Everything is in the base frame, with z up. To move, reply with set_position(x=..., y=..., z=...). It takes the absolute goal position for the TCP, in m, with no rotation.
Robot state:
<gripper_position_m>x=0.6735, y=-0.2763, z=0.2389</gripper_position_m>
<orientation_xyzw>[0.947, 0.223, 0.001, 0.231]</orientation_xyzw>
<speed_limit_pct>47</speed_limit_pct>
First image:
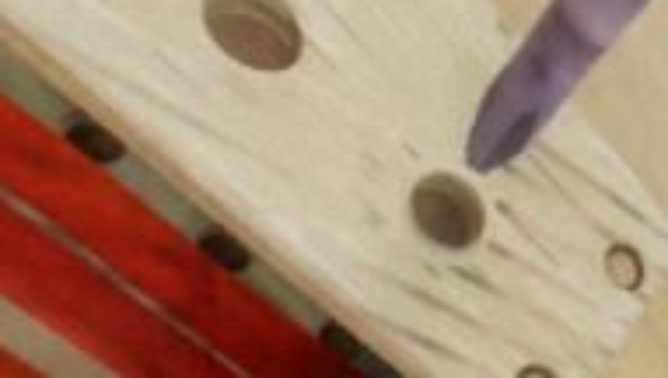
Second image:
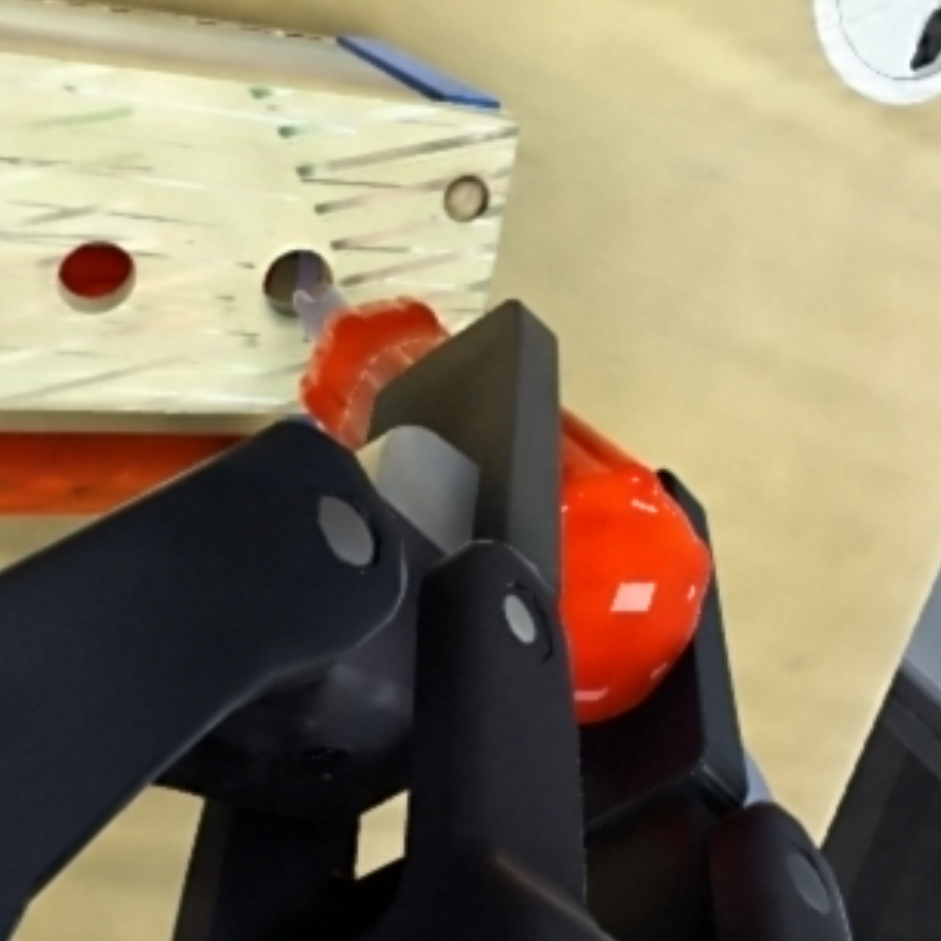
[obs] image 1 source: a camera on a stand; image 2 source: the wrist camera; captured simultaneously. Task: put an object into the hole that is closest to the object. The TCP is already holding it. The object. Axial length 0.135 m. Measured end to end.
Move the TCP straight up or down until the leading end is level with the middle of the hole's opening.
set_position(x=0.6735, y=-0.2763, z=0.2245)
